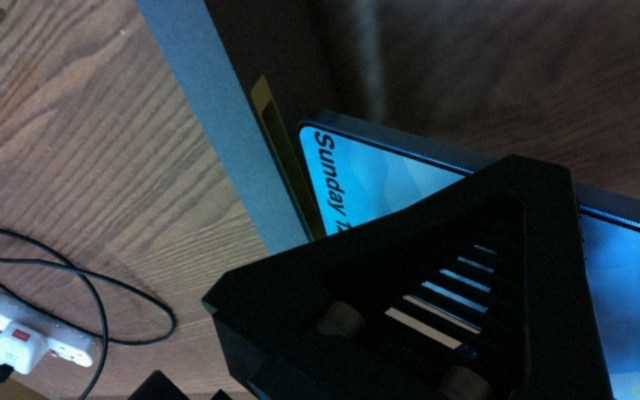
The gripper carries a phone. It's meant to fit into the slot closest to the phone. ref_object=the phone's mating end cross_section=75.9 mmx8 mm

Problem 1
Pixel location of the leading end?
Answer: x=318, y=189
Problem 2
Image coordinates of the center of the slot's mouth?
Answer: x=300, y=189
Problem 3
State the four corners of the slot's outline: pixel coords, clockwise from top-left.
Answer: x=271, y=98, x=329, y=245, x=323, y=262, x=260, y=114
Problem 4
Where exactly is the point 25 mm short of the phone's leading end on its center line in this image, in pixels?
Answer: x=372, y=211
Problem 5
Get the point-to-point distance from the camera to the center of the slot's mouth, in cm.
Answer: 18.1 cm
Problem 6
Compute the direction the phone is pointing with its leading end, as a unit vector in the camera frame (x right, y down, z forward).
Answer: [-0.77, -0.33, 0.54]
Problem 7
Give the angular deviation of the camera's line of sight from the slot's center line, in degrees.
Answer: 64
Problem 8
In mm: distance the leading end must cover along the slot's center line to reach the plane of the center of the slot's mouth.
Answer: 7.8 mm
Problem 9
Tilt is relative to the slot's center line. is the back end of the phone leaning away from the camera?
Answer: no
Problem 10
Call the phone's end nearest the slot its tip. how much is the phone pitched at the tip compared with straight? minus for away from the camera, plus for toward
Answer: -12°
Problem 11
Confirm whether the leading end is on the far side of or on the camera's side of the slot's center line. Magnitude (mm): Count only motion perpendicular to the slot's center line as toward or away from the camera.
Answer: 0.1 mm to the far side
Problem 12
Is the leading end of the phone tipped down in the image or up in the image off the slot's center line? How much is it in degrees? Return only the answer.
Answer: 19 degrees up
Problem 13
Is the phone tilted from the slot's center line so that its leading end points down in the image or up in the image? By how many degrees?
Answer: 19 degrees up
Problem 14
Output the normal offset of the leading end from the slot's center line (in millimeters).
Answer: 0.1
